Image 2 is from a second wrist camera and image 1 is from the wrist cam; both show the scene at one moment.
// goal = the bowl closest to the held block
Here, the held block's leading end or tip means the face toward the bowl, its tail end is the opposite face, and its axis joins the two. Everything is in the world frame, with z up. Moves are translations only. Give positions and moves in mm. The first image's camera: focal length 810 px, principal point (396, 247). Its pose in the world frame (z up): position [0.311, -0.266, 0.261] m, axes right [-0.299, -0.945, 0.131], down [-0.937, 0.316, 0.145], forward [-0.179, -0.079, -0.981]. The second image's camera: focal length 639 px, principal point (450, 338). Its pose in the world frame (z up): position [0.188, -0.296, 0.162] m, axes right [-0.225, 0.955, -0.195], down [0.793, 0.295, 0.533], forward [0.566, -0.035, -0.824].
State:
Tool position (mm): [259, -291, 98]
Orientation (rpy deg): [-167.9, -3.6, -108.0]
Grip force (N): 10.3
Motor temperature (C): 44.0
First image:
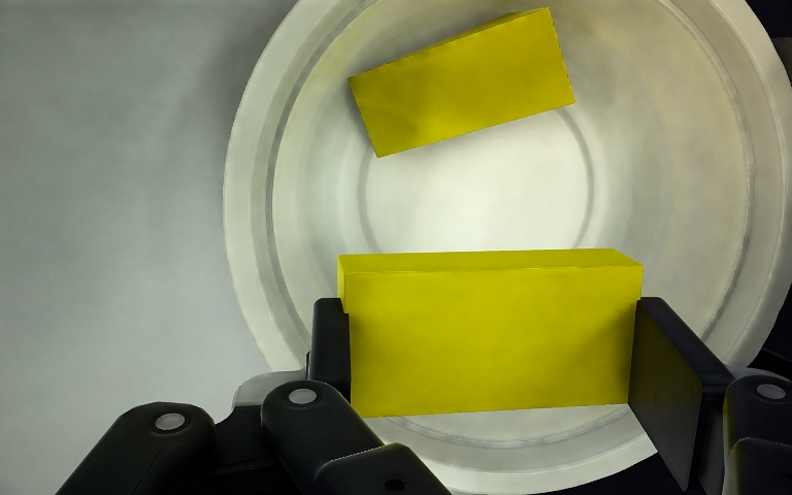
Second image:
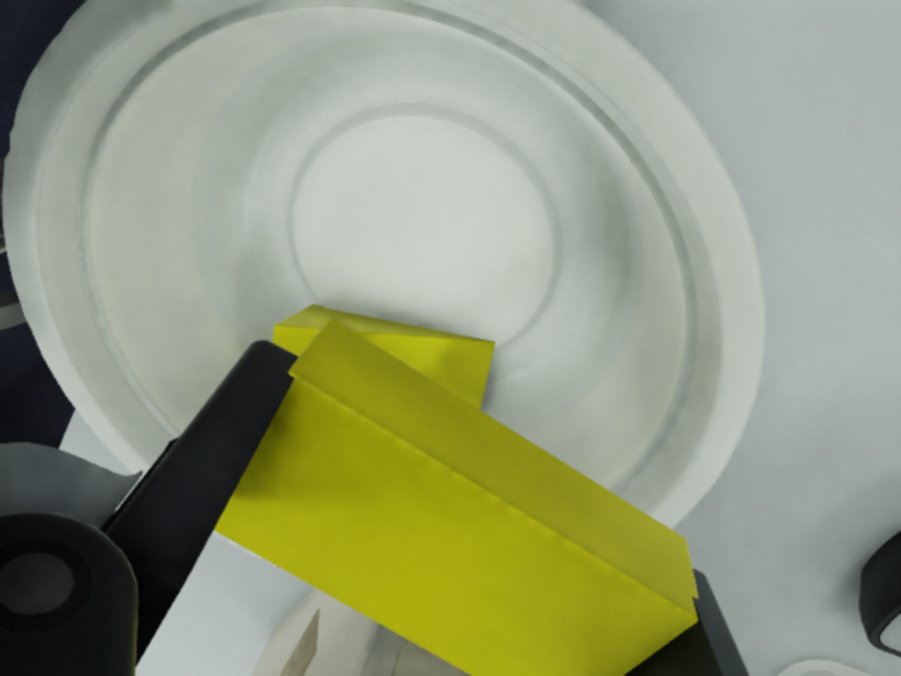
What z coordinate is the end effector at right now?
98 mm
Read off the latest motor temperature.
44.0 C
